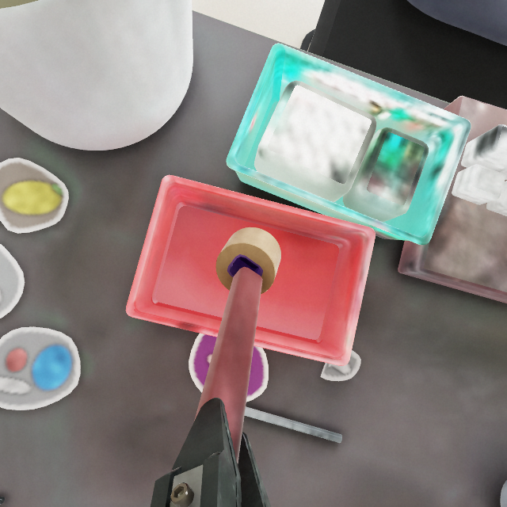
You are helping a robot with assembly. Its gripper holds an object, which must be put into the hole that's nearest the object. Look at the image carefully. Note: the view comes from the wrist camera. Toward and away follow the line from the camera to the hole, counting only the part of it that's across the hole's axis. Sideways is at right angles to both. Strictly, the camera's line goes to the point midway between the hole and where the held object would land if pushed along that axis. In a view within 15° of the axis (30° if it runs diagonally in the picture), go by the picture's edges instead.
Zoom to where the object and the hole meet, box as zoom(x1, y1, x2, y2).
zoom(190, 240, 300, 350)
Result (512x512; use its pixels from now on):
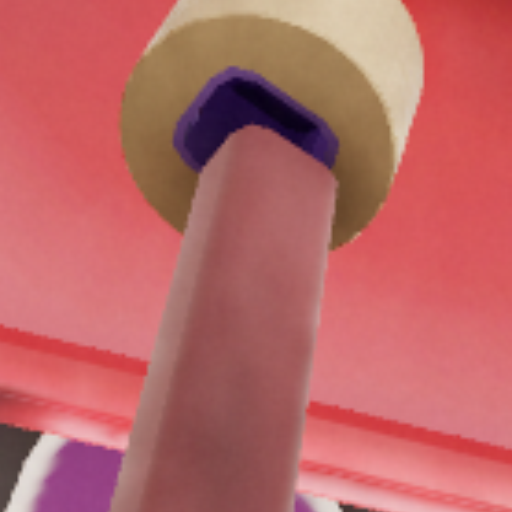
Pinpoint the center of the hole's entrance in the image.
(255, 143)
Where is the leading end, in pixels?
(267, 184)
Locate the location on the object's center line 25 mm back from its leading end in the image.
(245, 291)
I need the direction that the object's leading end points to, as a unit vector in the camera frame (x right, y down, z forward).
[0.09, -0.45, 0.89]
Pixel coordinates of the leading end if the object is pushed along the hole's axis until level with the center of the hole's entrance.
(271, 174)
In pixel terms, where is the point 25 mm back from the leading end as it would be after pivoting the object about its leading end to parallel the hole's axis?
(222, 284)
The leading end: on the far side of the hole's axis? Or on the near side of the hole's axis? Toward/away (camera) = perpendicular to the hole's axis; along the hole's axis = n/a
Far side
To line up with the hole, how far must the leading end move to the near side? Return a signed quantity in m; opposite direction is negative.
0.0033
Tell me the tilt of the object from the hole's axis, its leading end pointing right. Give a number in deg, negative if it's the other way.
-7
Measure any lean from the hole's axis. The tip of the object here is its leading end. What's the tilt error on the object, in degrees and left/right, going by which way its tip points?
7° left
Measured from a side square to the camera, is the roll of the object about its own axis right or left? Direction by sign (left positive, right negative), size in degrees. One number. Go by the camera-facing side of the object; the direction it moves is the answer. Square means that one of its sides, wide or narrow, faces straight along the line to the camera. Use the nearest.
-25
